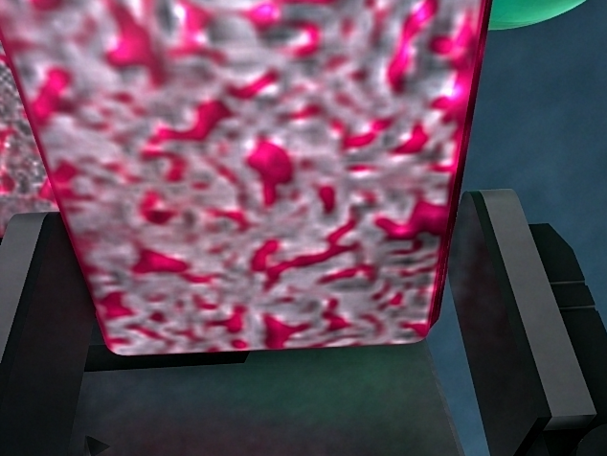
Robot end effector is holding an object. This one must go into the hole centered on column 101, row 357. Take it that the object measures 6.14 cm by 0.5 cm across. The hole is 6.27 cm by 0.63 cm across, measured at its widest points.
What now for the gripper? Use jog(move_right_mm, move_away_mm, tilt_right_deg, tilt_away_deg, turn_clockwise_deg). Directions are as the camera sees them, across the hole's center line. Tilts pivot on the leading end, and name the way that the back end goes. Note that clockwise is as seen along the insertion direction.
jog(-34.0, 7.3, 8, -6, -6)

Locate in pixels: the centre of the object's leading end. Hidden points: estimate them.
[278, 344]

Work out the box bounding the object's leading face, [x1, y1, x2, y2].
[122, 326, 429, 358]

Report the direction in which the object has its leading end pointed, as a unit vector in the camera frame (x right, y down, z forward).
[0.02, 0.76, 0.64]

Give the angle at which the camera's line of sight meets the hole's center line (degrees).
34

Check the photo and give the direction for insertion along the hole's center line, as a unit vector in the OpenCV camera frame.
[-0.13, 0.70, 0.70]

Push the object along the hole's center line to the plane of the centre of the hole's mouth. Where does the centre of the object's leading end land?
[271, 380]

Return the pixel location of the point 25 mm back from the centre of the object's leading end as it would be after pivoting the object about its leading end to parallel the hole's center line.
[293, 255]
